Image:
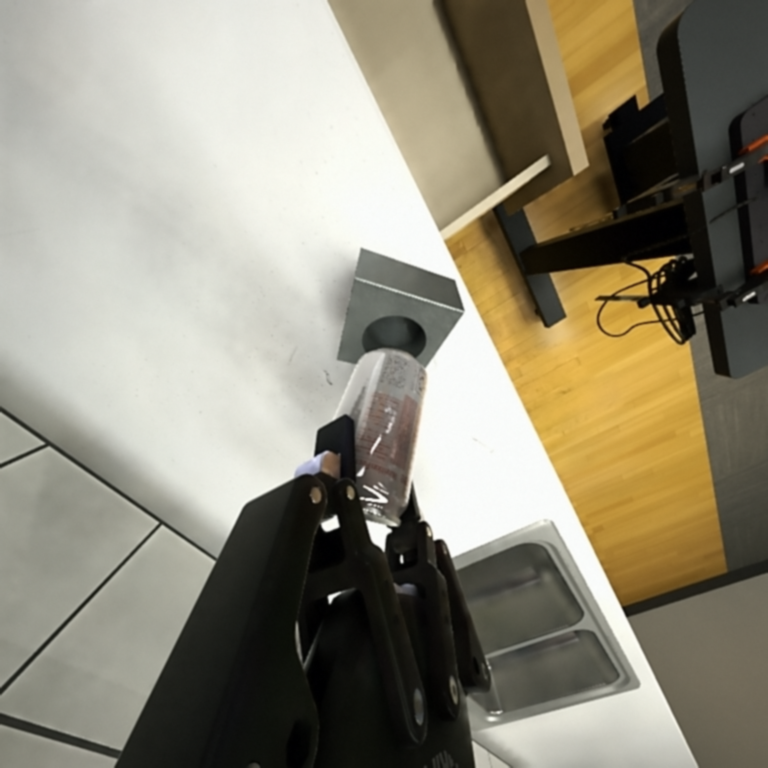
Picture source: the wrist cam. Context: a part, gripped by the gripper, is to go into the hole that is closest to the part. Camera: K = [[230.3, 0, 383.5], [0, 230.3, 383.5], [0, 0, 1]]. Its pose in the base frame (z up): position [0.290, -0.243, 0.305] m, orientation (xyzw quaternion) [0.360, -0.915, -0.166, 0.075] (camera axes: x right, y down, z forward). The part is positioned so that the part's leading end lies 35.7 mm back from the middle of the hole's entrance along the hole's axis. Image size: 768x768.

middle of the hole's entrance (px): (393, 342)
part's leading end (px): (394, 368)
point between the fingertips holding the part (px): (367, 442)
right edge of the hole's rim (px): (426, 342)
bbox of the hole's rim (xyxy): [361, 315, 426, 364]
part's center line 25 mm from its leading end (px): (386, 393)
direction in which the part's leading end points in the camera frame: [0.25, -0.79, 0.57]
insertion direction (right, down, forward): [0.03, -0.79, 0.61]
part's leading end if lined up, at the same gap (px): (393, 372)
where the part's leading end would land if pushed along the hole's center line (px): (394, 338)

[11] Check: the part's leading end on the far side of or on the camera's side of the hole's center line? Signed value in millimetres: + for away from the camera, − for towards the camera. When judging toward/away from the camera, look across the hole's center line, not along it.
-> -5

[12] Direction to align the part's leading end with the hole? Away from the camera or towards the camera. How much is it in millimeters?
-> 5 mm away

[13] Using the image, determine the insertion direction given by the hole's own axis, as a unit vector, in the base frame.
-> [0.33, -0.41, -0.85]

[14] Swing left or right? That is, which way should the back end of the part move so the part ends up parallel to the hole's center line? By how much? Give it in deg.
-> 13° right

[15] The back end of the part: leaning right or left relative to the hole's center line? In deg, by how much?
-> 13° left

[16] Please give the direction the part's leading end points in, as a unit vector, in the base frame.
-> [0.17, -0.57, -0.81]

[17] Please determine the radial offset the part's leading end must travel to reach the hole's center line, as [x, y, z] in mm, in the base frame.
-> [-2.7, 2.9, -2.4]
